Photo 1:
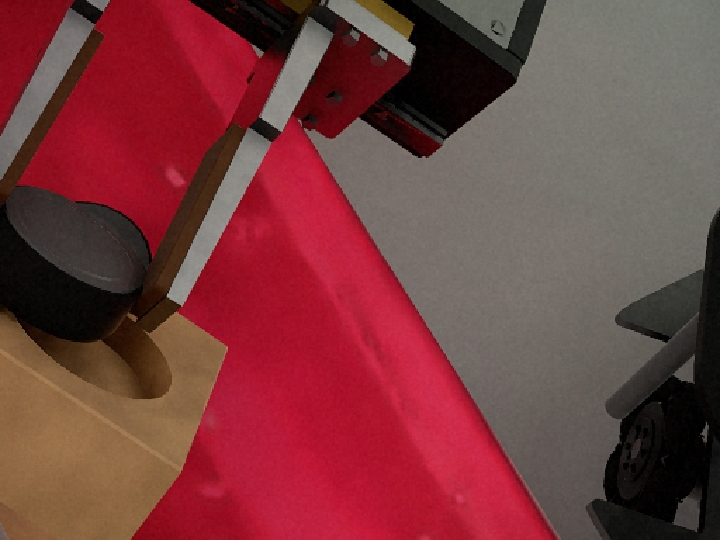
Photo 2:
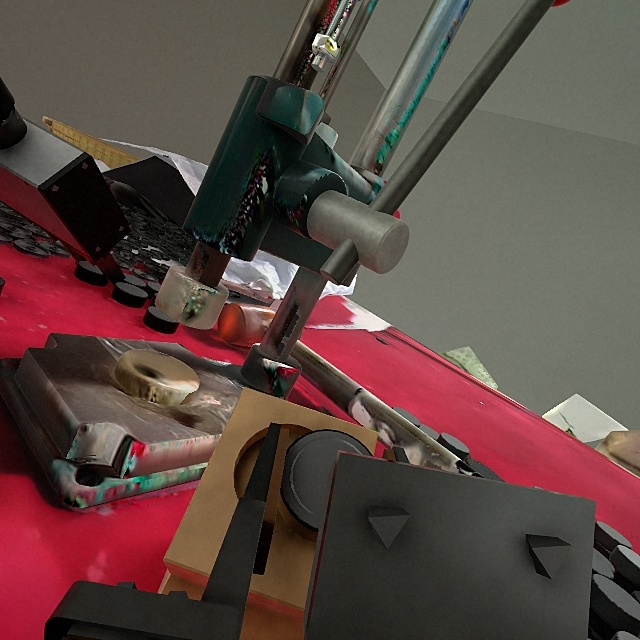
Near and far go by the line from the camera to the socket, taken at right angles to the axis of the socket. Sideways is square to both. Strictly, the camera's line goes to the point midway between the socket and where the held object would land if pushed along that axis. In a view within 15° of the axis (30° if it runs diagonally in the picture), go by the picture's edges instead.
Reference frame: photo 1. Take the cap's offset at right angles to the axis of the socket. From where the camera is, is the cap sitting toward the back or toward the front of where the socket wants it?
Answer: back
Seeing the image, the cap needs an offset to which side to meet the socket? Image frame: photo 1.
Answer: The right
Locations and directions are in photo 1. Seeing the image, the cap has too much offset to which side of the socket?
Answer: The left
